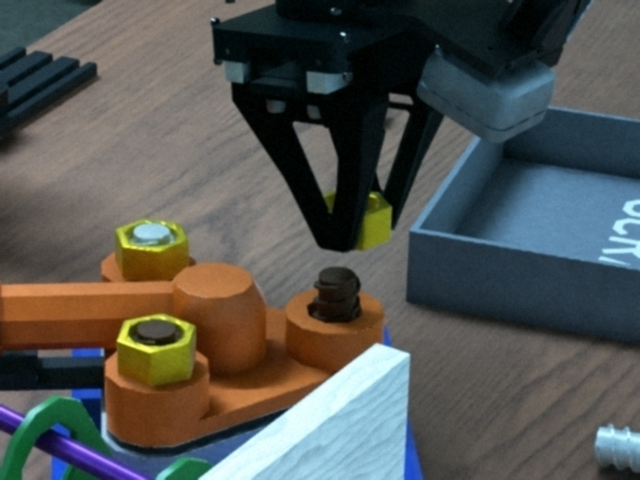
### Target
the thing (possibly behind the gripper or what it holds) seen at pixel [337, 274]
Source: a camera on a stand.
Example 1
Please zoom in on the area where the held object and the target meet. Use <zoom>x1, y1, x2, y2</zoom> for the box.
<zoom>310, 180, 430, 300</zoom>
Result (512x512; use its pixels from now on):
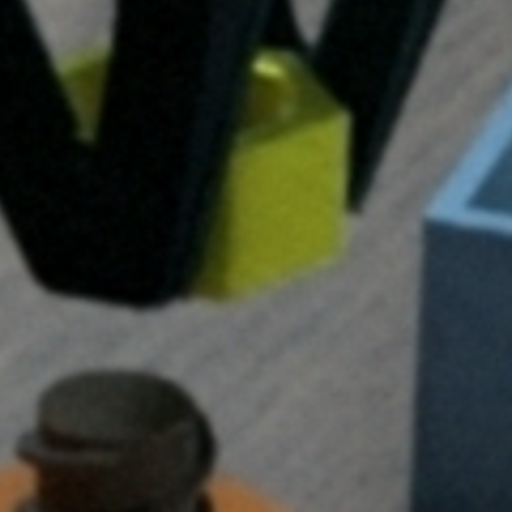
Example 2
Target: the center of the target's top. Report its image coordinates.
(117, 403)
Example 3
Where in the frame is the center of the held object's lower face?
(174, 242)
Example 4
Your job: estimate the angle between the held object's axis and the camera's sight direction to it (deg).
68°
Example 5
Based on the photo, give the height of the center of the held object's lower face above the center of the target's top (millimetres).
16.5 mm
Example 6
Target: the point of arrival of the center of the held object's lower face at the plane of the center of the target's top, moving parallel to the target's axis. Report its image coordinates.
(169, 390)
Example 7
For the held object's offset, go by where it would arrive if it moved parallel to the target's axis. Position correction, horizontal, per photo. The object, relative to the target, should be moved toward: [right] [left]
Left
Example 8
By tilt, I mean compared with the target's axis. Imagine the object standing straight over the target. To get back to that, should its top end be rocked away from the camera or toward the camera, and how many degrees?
Toward the camera, 5 degrees.
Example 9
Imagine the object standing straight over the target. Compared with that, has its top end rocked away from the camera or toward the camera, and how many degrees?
Away from the camera, 5 degrees.
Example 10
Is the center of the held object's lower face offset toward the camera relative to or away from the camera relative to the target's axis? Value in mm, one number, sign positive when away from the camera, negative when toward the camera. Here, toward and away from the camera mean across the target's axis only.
3.3
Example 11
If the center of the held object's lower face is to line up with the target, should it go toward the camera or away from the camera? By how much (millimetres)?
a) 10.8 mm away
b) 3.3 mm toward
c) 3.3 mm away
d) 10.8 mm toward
b
